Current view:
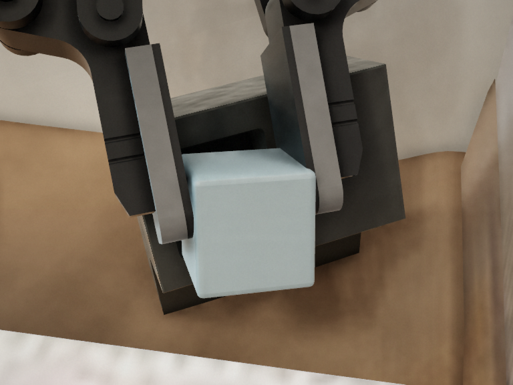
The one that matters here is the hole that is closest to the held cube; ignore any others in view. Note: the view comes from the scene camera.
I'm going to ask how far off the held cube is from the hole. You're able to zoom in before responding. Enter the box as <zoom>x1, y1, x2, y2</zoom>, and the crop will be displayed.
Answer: <zoom>100, 40, 320, 260</zoom>
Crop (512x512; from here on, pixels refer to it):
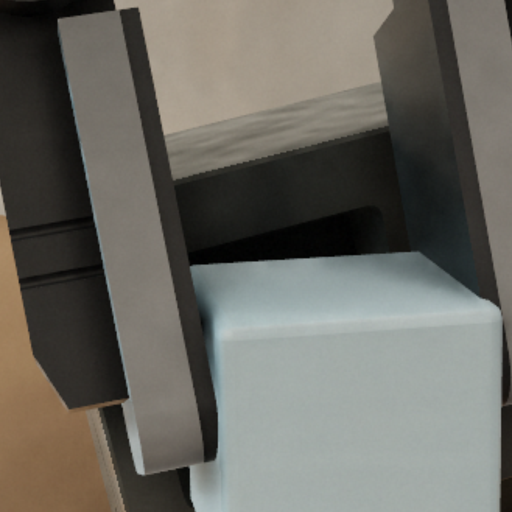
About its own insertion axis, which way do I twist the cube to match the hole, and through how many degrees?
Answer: Counterclockwise, through 11 degrees.
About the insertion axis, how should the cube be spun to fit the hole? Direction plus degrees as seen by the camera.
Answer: CCW 11°
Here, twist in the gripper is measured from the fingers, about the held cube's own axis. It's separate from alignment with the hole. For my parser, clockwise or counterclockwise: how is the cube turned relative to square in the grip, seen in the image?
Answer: clockwise
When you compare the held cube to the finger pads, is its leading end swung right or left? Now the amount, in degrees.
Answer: 0°
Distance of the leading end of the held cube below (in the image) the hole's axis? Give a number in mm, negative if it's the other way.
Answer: -0.3
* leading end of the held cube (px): [308, 377]
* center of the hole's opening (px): [282, 358]
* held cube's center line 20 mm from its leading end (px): [355, 442]
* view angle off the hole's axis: 21°
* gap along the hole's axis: 8.0 mm
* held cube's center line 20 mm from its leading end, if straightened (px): [366, 444]
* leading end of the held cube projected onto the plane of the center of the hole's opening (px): [288, 355]
